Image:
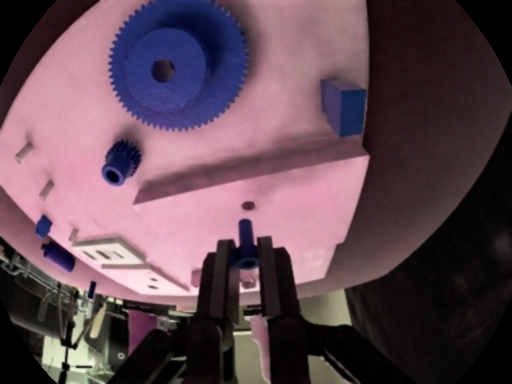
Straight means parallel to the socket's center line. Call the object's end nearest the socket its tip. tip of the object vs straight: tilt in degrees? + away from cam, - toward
+7°
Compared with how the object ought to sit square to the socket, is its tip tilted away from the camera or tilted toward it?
Away from the camera
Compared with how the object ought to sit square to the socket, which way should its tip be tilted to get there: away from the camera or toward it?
Toward it
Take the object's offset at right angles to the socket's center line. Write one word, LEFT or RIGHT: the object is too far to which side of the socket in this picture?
LEFT
